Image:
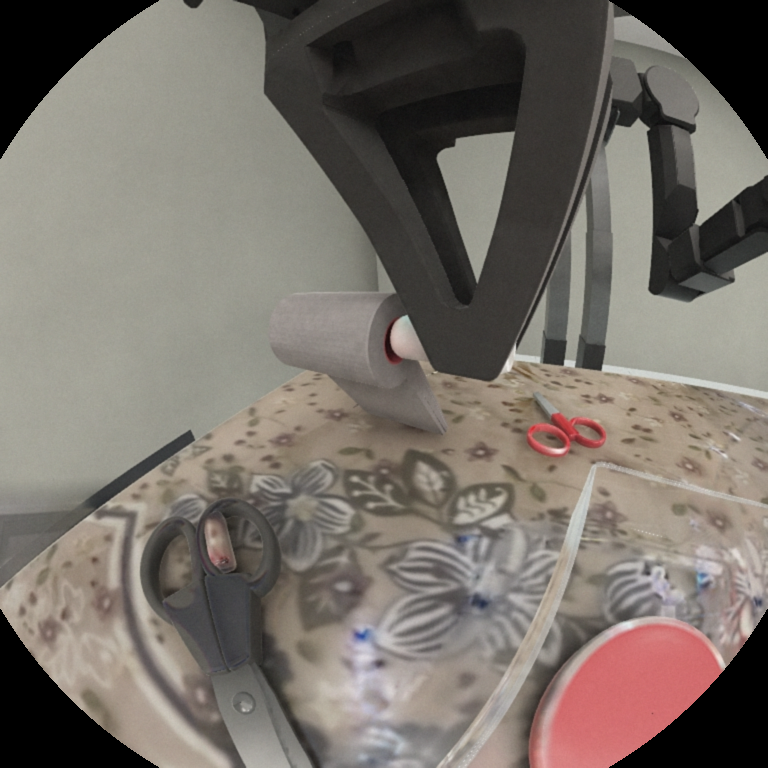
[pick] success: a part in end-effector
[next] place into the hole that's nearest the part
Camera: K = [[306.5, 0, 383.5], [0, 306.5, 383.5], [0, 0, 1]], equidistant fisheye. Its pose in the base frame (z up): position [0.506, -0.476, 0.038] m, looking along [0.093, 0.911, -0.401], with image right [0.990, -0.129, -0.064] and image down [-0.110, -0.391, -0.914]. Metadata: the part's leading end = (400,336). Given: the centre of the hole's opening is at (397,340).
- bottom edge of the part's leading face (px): (398,357)
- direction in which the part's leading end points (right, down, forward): [-0.81, -0.18, 0.55]
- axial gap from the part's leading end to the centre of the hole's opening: 2 mm
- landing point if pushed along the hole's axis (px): (392,335)
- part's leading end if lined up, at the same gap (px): (405,341)

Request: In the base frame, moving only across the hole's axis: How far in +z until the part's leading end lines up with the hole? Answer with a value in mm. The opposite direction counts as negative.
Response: -2

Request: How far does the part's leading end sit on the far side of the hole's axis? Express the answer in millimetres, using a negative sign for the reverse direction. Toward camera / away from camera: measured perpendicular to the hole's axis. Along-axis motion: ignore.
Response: -3

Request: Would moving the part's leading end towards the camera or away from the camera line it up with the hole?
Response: away

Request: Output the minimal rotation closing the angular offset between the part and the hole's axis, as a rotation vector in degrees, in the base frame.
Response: [0, 0, 0]

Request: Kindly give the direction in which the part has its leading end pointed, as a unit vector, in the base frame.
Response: [-0.73, 0.68, -0.01]

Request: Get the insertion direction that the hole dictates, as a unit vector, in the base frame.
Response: [-0.74, 0.68, 0.00]
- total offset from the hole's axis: 3 mm
